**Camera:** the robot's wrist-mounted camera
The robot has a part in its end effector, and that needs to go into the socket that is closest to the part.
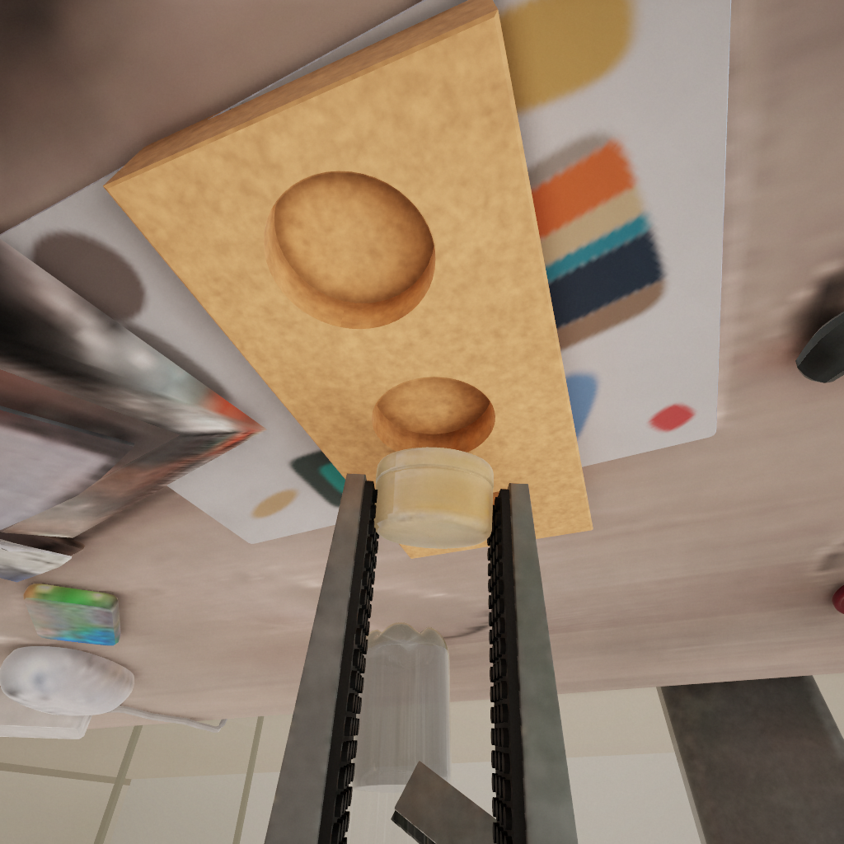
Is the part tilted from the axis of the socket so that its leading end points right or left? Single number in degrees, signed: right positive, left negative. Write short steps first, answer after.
Leading end at (434, 470)
10 mm back along its center line: (433, 507)
If it were straight, that would be at (435, 503)
The difference has a component of 2.3 px left
At about 4.02 px/mm, that's 2.3 / 4.02 = 0.6 mm
Its back end leans asin(0.6 / 10) = 3° that way, so its leading end points right
Answer: 3
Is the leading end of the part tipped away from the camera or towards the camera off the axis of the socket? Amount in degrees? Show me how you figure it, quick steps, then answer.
If it were straight, the part would be seen about 54° from end-on
It's seen about 68° from end-on
Its back end leans 68 - 54 = 14° away from the camera, so its leading end points towards the camera
Answer: Towards, 14°
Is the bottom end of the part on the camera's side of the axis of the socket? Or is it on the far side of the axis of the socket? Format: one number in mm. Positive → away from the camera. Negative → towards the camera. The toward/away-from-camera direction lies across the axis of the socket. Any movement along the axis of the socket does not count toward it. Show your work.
Leading end at (434, 470), socket at (433, 422)
Gap along the axis ≈ 16.9 mm
Pushed straight in, it lands at (434, 422)
Its miss has a component of 0.0 px towards the camera
Scale that way ≈ 2.34 px/mm
Offset = 0.0 / 2.34 = 0.0 mm
Answer: 0.0
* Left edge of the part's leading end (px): (377, 468)
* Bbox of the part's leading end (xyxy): [377, 446, 493, 490]
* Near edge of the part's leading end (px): (433, 446)
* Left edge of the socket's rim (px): (371, 423)
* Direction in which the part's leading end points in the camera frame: [0.05, -0.88, 0.47]
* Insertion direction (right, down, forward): [0.00, -0.75, 0.66]
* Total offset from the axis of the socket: 0.2 mm
